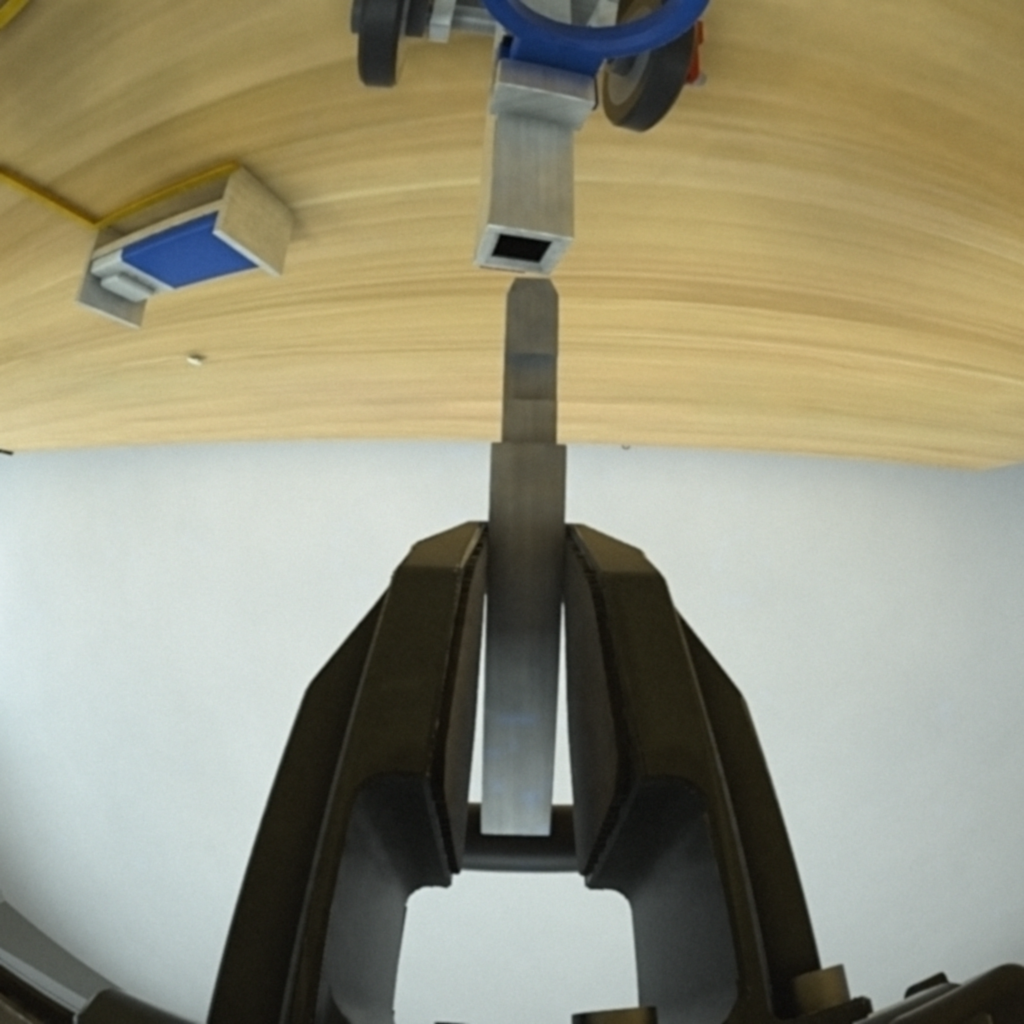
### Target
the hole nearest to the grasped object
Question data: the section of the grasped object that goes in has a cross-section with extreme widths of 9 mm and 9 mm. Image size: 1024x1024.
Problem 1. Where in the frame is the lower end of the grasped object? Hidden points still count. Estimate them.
(532, 284)
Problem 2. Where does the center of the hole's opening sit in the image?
(521, 252)
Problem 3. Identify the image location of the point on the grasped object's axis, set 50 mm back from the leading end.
(524, 566)
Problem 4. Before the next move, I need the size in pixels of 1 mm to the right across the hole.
5.6
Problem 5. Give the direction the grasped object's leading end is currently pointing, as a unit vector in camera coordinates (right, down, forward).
[0.03, -1.00, 0.03]
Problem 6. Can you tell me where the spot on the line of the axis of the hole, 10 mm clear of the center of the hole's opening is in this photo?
(518, 301)
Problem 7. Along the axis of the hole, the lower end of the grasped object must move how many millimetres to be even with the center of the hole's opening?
5 mm
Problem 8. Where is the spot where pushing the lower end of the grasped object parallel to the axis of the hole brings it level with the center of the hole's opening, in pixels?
(533, 261)
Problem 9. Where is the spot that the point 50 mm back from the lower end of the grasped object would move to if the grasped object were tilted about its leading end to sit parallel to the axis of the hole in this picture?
(520, 566)
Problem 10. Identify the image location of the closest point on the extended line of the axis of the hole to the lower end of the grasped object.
(519, 276)
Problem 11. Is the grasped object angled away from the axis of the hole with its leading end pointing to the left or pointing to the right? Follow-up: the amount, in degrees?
left, 1 degree
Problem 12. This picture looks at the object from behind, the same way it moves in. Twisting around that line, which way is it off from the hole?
Counterclockwise.
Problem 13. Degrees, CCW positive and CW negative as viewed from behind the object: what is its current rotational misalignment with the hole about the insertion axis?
13°
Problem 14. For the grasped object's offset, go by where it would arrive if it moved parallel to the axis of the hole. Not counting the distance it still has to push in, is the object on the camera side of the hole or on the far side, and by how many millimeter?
On the far side, 3 mm.
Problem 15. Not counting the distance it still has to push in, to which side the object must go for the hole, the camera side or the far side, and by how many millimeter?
To the camera side, 3 mm.
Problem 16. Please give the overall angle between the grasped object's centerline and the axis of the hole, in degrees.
1 degree
